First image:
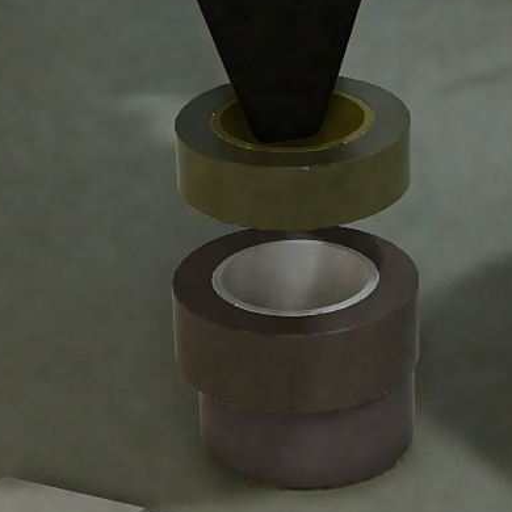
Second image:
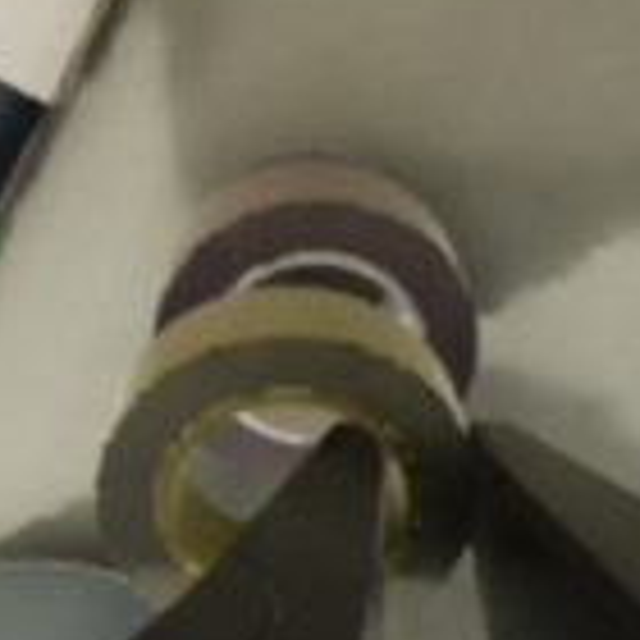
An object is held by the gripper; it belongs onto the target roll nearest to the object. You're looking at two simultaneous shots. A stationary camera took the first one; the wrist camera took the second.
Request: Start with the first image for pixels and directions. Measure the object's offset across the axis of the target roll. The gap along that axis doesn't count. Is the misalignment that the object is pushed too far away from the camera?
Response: No
